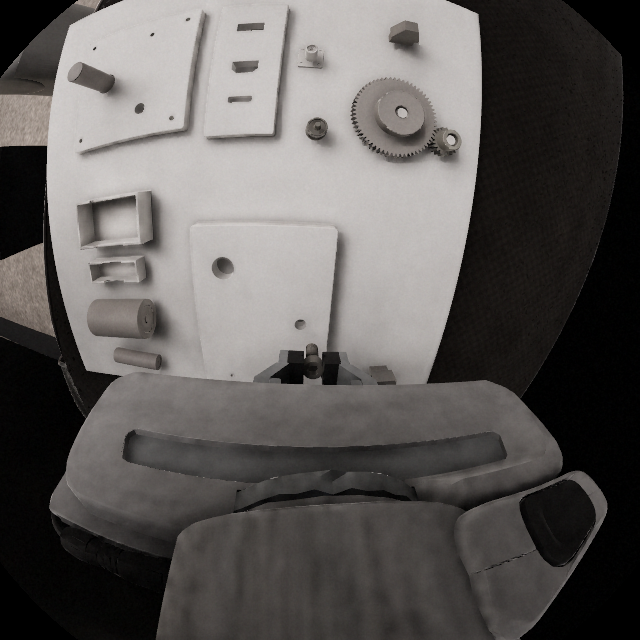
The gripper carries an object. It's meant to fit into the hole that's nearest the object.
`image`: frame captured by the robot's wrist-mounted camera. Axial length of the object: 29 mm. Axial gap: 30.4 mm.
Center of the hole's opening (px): x=300, y=324
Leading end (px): x=311, y=348
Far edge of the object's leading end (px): x=312, y=353
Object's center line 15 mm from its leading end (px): x=312, y=359
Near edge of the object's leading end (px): x=311, y=342
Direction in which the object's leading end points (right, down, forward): [-0.05, -0.38, 0.92]
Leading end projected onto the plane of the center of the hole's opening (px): x=310, y=327
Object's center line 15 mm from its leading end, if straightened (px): x=313, y=360
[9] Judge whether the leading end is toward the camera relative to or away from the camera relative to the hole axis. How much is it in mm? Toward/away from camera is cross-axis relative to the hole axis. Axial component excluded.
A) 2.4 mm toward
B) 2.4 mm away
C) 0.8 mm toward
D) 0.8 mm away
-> B
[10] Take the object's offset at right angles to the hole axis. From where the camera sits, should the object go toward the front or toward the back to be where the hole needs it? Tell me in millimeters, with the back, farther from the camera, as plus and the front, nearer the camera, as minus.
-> -2.4 mm
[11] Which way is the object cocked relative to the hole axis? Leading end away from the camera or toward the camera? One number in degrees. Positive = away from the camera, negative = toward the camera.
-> 4
